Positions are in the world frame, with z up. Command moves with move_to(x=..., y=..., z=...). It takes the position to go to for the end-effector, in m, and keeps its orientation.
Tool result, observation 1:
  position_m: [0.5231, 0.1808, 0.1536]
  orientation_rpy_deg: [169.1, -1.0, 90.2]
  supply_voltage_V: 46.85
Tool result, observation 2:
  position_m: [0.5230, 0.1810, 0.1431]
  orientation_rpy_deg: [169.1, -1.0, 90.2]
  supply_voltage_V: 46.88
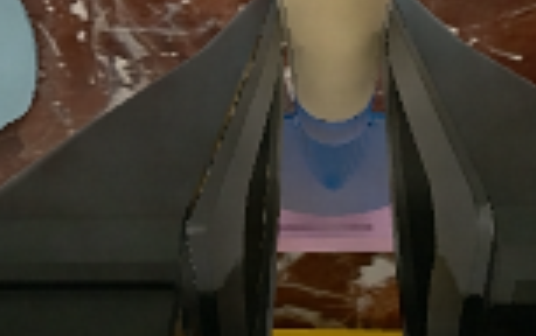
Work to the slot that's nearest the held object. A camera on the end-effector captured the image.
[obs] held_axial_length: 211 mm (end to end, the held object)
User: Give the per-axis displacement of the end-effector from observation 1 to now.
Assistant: [-0.0001, 0.0002, -0.0105]
